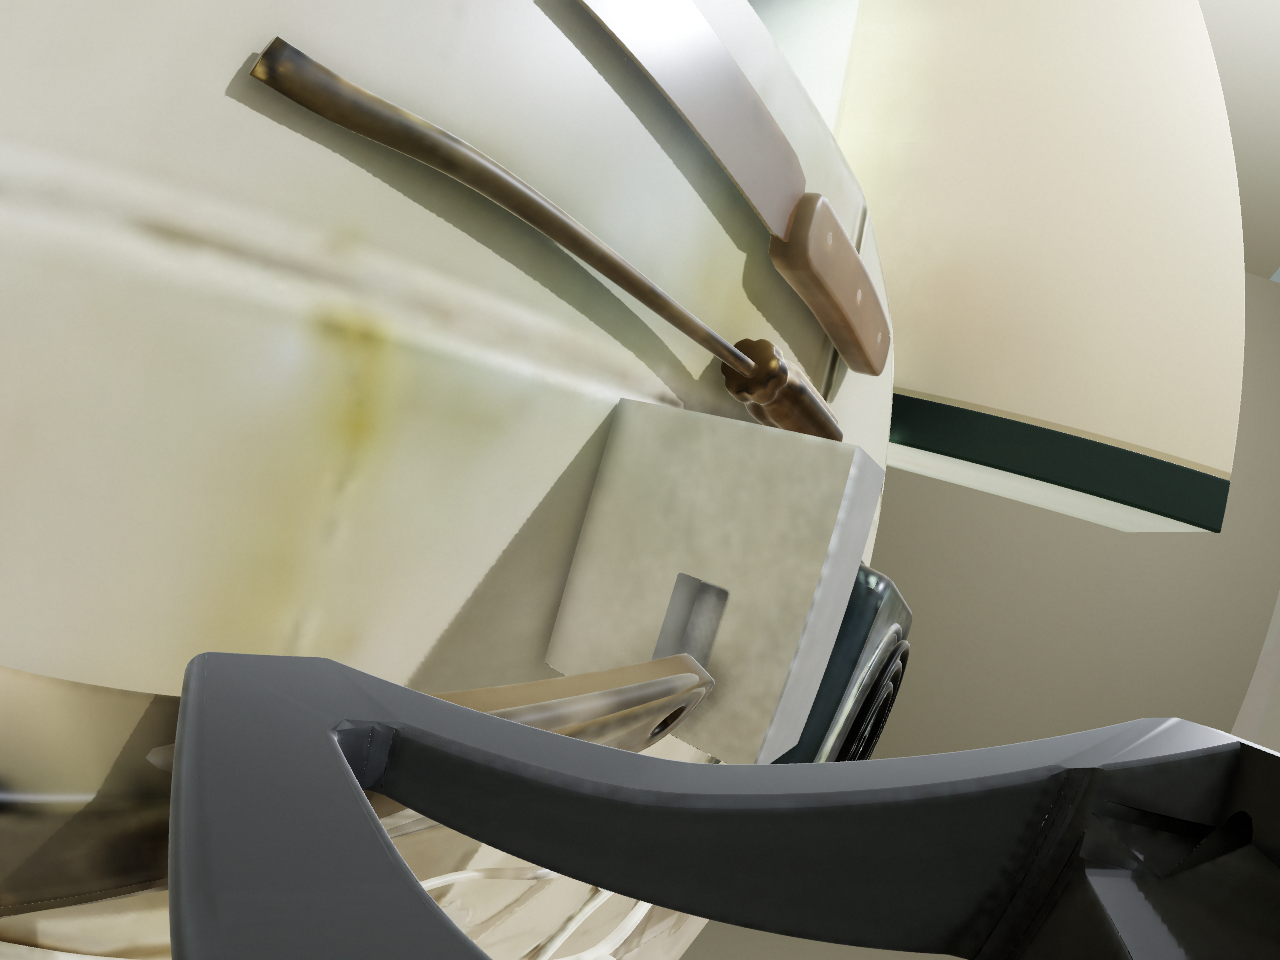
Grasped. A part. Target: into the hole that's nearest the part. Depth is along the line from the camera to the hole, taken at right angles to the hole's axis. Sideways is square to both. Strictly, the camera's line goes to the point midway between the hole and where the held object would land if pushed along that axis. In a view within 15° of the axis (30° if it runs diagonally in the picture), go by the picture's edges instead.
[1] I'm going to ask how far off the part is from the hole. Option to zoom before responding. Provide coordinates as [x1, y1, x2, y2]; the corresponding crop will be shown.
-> [460, 460, 870, 870]
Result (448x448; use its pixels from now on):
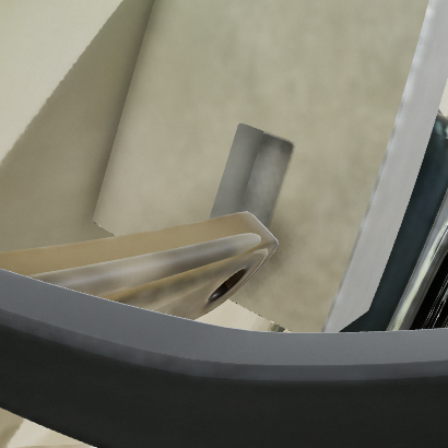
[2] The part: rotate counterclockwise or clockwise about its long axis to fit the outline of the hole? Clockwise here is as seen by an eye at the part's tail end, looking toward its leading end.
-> counterclockwise
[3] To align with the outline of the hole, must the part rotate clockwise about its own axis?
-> no
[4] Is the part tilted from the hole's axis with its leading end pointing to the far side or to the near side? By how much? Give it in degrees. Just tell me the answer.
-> far side, 6 degrees
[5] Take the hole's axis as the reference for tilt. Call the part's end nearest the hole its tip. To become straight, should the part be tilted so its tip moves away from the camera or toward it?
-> It should be tilted so its tip moves toward the camera.
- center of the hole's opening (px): [246, 195]
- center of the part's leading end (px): [242, 259]
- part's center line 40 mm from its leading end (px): [124, 291]
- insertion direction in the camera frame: [0.56, 0.16, 0.81]
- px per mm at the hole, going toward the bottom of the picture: 4.8
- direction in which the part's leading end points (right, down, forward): [0.47, 0.21, 0.86]
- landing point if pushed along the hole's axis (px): [256, 255]
